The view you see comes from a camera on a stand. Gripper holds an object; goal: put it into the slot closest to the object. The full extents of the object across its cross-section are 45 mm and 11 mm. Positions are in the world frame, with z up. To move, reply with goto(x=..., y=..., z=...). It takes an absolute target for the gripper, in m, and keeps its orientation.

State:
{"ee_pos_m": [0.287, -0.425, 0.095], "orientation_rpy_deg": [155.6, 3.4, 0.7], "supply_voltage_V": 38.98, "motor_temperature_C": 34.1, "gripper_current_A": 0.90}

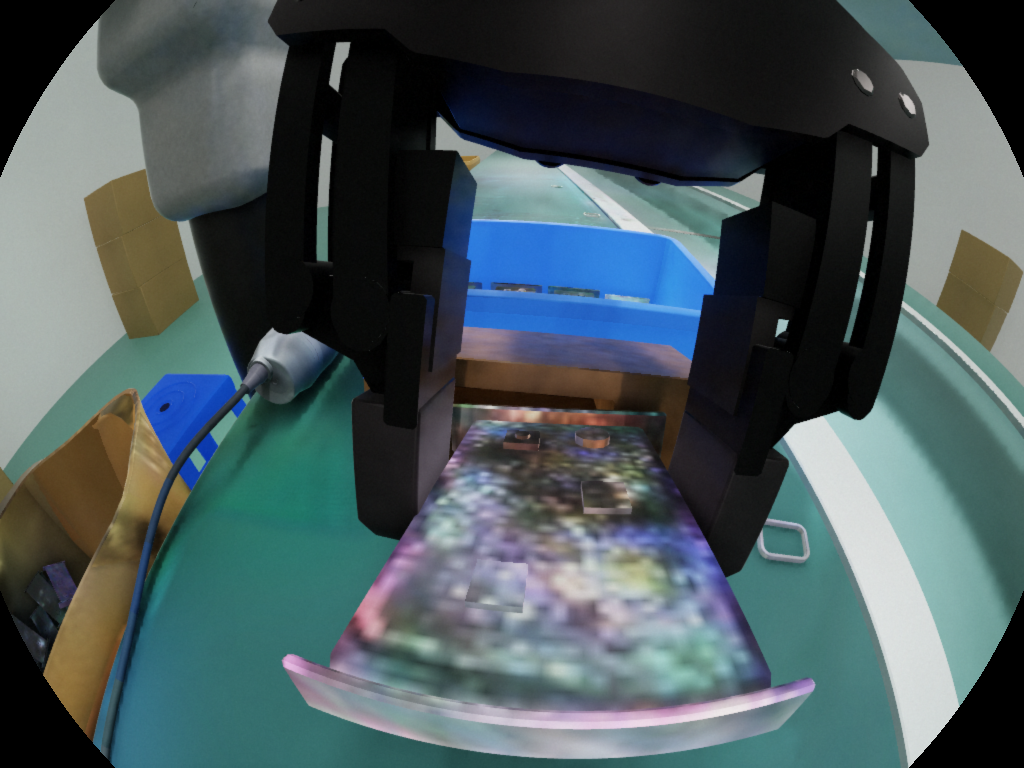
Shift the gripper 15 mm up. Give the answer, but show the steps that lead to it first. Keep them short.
Now at [0.287, -0.425, 0.095]
Move by [0.000, 0.000, 0.015]
x: 0.287 + 0.000 = 0.287
y: -0.425 + 0.000 = -0.425
z: 0.095 + 0.015 = 0.110
Answer: goto(x=0.287, y=-0.425, z=0.110)
